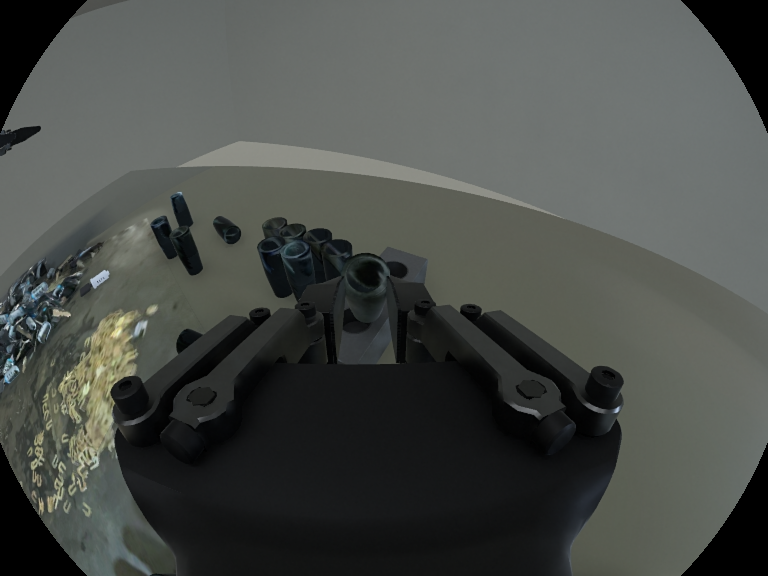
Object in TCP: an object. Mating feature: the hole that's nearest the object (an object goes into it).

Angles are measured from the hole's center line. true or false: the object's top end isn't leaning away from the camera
true
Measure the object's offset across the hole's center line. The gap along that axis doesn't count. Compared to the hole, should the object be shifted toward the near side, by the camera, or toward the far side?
Toward the near side, 2.3 mm.
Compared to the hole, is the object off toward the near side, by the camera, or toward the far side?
Toward the far side, 2.3 mm.
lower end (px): (366, 309)
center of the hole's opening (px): (354, 319)
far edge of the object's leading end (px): (365, 295)
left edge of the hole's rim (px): (337, 320)
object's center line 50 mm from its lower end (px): (365, 276)
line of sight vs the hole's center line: 41 degrees
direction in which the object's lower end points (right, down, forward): [-0.04, 0.39, 0.92]
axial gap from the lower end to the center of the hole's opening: 7.2 mm
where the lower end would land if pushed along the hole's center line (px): (367, 316)
